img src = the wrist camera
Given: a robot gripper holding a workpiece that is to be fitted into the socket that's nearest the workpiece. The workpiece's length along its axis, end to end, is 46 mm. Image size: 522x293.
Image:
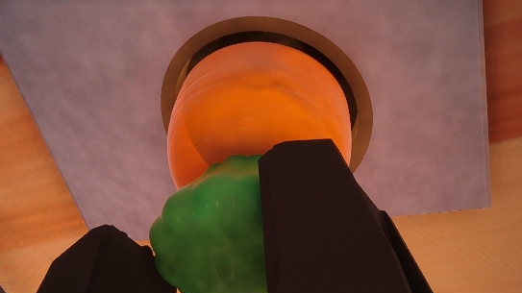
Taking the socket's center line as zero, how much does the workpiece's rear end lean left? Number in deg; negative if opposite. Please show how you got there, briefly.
Leading end at (260, 120)
30 mm back along its center line: (247, 211)
If it were straight, that would be at (234, 199)
The difference has a component of 16.0 px right
At about 5.76 px/mm, that's 16.0 / 5.76 = 2.8 mm
Its rear end leans asin(2.8 / 30) = 5° that way, so its leading end points left
So: -5
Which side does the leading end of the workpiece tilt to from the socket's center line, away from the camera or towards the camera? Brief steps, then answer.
Leading end at (260, 120)
30 mm back along its center line: (247, 211)
If it were straight, that would be at (234, 199)
The difference has a component of 8.4 px away from the camera
At about 4.56 px/mm, that's 8.4 / 4.56 = 1.8 mm
Its rear end leans asin(1.8 / 30) = 3° that way, so its leading end points towards the camera
So: towards
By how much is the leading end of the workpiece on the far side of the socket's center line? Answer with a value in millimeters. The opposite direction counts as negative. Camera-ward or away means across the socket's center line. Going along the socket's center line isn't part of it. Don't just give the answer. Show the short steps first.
Leading end at (260, 120), socket at (260, 122)
Gap along the axis ≈ 3.3 mm
Pushed straight in, it lands at (262, 113)
Its miss has a component of 9.2 px towards the camera
Scale that way ≈ 3.96 px/mm
Offset = 9.2 / 3.96 = 2.3 mm
So: -2.3
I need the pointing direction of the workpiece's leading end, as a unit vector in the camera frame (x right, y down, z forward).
[0.13, -0.61, 0.78]
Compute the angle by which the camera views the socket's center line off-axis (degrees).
29°
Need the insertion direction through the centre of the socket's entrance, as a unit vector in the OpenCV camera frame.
[0.21, -0.54, 0.82]
